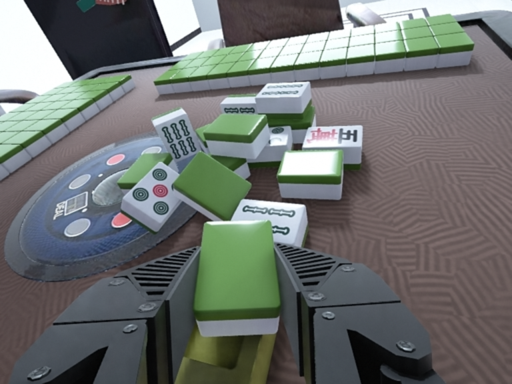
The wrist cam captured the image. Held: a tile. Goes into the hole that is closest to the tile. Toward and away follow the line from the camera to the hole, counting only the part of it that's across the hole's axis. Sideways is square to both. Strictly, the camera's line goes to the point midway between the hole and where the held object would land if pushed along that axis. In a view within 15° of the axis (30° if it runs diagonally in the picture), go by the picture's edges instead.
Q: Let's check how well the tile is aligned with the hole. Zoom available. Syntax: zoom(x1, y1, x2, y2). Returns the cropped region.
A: zoom(90, 134, 340, 384)
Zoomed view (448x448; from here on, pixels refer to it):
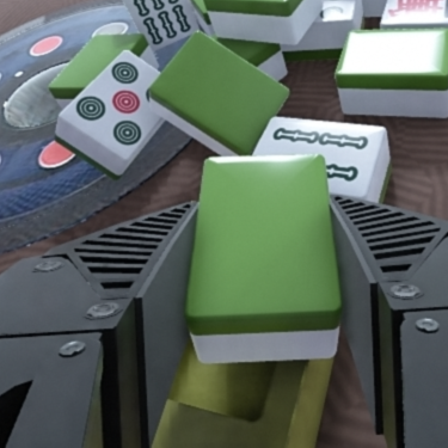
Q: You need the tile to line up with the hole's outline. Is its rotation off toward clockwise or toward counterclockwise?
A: It's off toward counterclockwise.
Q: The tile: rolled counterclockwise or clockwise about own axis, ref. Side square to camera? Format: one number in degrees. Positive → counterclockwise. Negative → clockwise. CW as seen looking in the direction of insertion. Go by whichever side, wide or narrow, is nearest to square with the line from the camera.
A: -4
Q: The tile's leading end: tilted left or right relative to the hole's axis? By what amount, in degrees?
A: Left, 11°
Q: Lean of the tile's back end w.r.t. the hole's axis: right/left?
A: Right
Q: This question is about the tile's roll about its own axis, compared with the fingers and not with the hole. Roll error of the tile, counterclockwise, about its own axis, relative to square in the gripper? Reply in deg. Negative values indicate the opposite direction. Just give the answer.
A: -1
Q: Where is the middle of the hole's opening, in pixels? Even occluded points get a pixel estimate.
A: (229, 312)
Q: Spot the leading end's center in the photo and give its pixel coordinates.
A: (267, 274)
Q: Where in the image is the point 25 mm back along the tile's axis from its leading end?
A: (264, 222)
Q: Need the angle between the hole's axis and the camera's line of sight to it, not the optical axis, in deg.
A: 32°
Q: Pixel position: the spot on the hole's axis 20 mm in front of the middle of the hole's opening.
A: (207, 278)
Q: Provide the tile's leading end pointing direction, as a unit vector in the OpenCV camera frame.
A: [0.00, 0.76, 0.65]
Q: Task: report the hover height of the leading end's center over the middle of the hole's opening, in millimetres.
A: 7 mm
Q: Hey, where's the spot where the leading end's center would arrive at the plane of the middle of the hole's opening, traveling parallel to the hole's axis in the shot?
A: (273, 286)
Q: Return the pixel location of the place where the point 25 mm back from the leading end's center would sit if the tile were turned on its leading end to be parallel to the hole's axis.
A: (244, 224)
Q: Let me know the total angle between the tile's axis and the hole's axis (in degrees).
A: 12°
